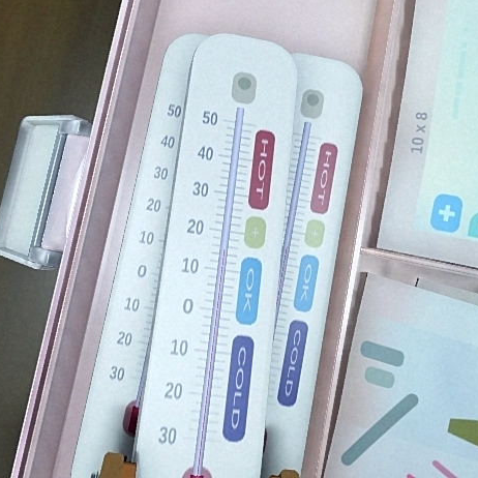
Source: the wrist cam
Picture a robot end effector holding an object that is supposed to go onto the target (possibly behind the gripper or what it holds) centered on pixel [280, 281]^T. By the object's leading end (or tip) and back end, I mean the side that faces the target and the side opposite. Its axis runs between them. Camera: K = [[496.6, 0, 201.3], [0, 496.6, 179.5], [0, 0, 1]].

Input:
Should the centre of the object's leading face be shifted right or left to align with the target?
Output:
right
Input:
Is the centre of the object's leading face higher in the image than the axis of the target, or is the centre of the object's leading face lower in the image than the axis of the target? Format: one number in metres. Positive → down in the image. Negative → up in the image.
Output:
0.0015
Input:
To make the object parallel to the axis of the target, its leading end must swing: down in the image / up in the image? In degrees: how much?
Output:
up, 5°
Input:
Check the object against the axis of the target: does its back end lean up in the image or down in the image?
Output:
up
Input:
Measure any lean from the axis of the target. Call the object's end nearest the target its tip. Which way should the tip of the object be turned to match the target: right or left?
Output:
Right
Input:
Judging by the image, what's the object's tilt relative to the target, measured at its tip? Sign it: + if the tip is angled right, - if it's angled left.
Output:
-7°
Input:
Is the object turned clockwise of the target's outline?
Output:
No.
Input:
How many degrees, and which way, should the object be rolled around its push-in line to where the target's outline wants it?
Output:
3° clockwise.
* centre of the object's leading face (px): (213,291)
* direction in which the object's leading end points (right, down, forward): [-0.14, 0.20, 0.97]
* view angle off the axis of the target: 11°
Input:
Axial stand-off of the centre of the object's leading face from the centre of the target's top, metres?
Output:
Can't tell exactly when looking along the axis: about 0.0110 to 0.0280 m. A look from the side would help.
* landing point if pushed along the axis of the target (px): (211,286)
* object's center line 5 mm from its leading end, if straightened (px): (214,293)
